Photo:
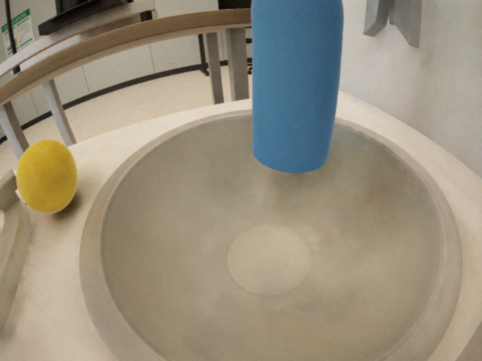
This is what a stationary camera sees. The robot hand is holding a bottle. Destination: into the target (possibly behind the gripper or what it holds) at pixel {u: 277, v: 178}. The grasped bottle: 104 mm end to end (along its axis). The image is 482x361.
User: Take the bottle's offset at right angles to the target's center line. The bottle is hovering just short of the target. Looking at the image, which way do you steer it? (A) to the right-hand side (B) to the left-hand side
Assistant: B

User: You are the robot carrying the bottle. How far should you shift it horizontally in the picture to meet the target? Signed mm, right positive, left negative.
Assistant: -4.6 mm

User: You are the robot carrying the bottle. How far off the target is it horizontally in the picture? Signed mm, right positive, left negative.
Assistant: +4.6 mm

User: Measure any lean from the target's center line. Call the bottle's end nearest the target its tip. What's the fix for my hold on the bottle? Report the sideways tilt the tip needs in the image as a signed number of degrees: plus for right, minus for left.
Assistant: 2°

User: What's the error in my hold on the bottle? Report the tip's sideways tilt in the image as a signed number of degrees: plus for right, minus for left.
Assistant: -2°

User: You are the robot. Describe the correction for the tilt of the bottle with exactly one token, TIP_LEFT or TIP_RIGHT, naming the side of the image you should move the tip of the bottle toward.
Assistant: TIP_RIGHT

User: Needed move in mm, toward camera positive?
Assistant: 13.0 mm

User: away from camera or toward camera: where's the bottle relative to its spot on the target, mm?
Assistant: away from camera, 13.0 mm

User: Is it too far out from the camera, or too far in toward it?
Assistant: Too far out from the camera, 13.0 mm.

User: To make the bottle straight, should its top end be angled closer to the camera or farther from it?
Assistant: It should be angled closer to the camera.

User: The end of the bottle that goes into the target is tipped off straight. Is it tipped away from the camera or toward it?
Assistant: toward

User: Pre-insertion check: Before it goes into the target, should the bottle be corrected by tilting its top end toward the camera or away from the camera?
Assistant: Its top end should be tilted 4° toward the camera.
